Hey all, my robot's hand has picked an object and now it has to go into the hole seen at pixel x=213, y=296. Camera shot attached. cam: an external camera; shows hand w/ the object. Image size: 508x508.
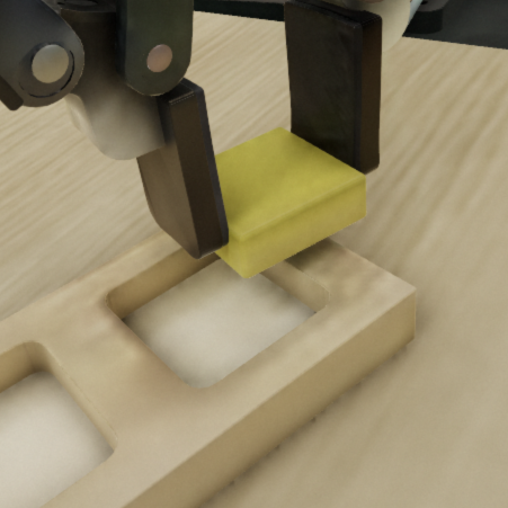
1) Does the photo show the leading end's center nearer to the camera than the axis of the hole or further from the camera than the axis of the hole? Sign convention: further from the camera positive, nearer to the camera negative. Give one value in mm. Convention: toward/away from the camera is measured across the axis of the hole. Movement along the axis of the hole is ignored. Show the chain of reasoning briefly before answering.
Leading end at x=266, y=216, hole at x=213, y=296
Gap along the axis ≈ 5.8 mm
Pushed straight in, it lands at x=269, y=237
Its miss has a component of 51.2 px further from the camera
Scale that way ≈ 3.02 px/mm
Offset = 51.2 / 3.02 = 17.0 mm
So: +17.0
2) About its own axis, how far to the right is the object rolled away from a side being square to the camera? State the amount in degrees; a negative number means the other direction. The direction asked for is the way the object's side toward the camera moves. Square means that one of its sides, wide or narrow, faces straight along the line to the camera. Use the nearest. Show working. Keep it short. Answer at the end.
Across its leading end, its midline runs from x=206, y=247 to x=323, y=188
Square to the camera, that would run from x=195, y=224 to x=340, y=209
So it's rolled about 32° to the right
So: +32
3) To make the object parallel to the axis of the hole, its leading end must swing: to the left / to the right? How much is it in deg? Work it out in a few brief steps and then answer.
Leading end at x=266, y=216
10 mm back along its center line: x=262, y=178
If it were straight, that would be at x=262, y=179
The difference has a component of 0.1 px to the right
At about 4.76 px/mm, that's 0.1 / 4.76 = 0.0 mm
Its upper end leans asin(0.0 / 10) = 0° that way
So: 0°
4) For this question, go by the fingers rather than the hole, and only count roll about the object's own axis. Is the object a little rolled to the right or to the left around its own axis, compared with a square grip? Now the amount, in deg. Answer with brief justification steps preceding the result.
Across its leading end, its midline runs from x=206, y=247 to x=323, y=188
Square in the fingers, that would run from x=206, y=247 to x=323, y=188
So it's rolled about 0°
So: 0°
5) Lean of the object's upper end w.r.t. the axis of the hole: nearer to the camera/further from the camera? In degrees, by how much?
0°
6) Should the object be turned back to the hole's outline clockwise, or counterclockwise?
counterclockwise
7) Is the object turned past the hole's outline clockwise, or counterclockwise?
clockwise
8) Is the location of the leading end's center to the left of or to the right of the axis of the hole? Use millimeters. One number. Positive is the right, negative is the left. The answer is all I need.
+13.5
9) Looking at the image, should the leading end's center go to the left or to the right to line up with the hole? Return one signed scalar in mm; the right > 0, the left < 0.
-13.5
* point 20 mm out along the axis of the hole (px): x=199, y=218
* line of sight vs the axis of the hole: 48°
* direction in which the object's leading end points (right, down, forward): [0.15, 0.82, 0.55]
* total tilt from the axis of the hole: 0°
